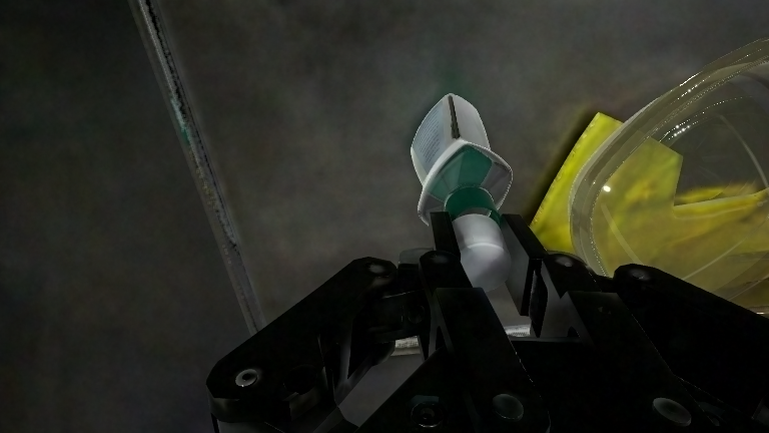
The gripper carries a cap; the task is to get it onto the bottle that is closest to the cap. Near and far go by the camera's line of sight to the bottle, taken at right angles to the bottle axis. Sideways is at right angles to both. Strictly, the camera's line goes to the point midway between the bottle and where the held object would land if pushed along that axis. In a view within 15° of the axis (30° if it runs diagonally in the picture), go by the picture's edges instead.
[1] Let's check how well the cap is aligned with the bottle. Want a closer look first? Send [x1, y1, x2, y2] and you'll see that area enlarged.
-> [400, 170, 520, 290]
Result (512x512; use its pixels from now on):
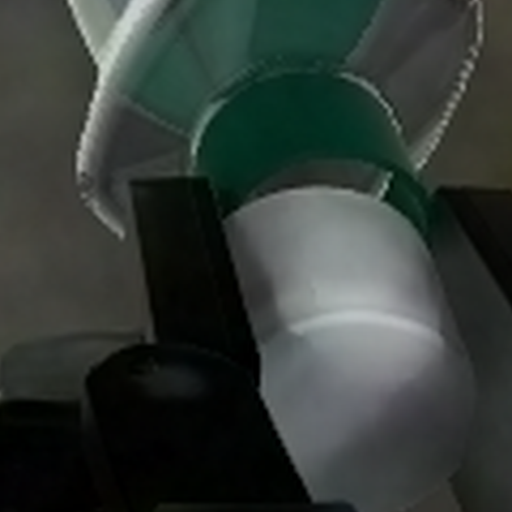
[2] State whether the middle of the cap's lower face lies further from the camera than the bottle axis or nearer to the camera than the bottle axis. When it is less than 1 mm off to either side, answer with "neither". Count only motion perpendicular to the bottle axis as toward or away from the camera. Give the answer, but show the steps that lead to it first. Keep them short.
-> Leading end at (305, 293), bottle at (325, 249)
Gap along the axis ≈ 1.0 mm
Pushed straight on, it lands at (303, 287)
Its miss has a component of 29.9 px further from the camera
Scale that way ≈ 9.52 px/mm
Offset = 29.9 / 9.52 = 3.1 mm
Answer: further
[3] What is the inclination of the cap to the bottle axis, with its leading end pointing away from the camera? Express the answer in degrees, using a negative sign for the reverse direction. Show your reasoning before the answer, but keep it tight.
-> Leading end at (305, 293)
10 mm back along its center line: (324, 362)
If it were straight, that would be at (323, 354)
The difference has a component of 8.2 px further from the camera
At about 9.79 px/mm, that's 8.2 / 9.79 = 0.8 mm
Its rear end leans asin(0.8 / 10) = 5° that way, so its leading end points nearer to the camera
Answer: -5
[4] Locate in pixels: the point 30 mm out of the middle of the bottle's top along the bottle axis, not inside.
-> (392, 448)
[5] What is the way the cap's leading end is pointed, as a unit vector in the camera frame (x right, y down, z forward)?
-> [0.00, -0.54, 0.84]
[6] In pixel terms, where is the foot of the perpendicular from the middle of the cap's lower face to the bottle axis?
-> (327, 255)
